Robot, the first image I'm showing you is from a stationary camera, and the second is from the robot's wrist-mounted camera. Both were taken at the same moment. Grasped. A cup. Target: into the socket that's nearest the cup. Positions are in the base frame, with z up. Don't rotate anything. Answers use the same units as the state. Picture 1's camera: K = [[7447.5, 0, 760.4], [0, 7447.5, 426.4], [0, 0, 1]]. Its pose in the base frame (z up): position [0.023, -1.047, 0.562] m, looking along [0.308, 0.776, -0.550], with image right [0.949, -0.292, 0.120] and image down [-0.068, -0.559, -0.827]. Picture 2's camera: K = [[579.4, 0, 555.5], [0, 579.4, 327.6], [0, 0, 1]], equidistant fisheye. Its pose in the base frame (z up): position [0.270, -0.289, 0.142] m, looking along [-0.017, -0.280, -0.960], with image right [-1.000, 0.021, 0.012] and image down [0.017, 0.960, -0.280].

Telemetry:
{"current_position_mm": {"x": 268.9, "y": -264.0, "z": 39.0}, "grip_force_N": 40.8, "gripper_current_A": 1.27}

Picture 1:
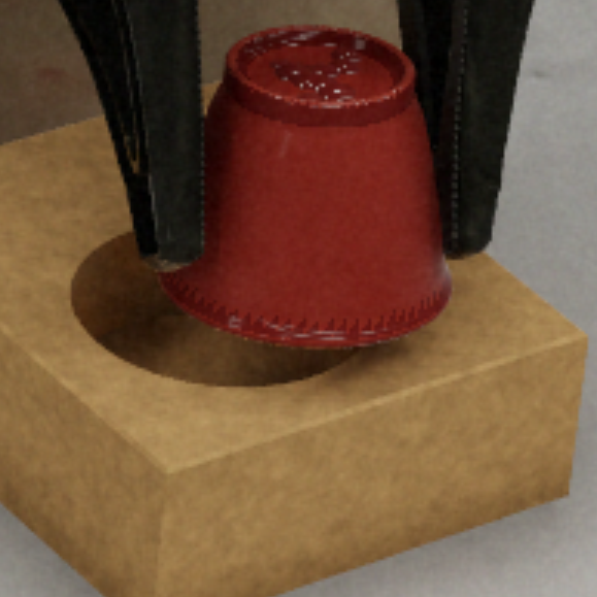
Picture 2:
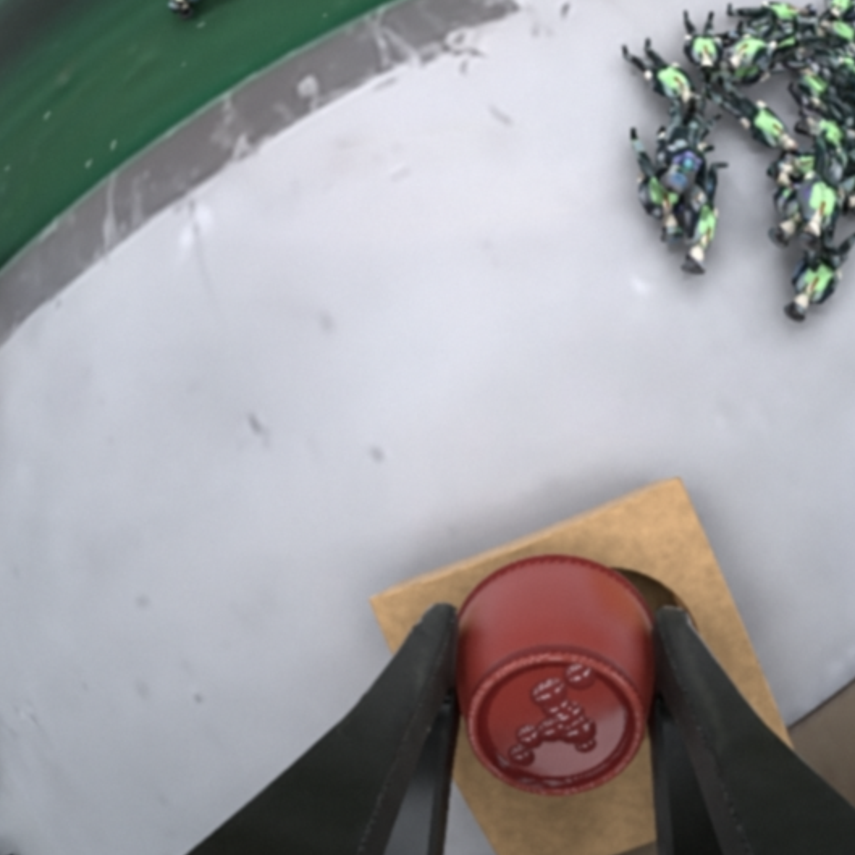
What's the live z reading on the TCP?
39.0
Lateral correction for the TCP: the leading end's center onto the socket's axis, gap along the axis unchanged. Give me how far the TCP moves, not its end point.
{"x": -9.5, "y": 4.7, "z": 0.0}
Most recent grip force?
40.8 N
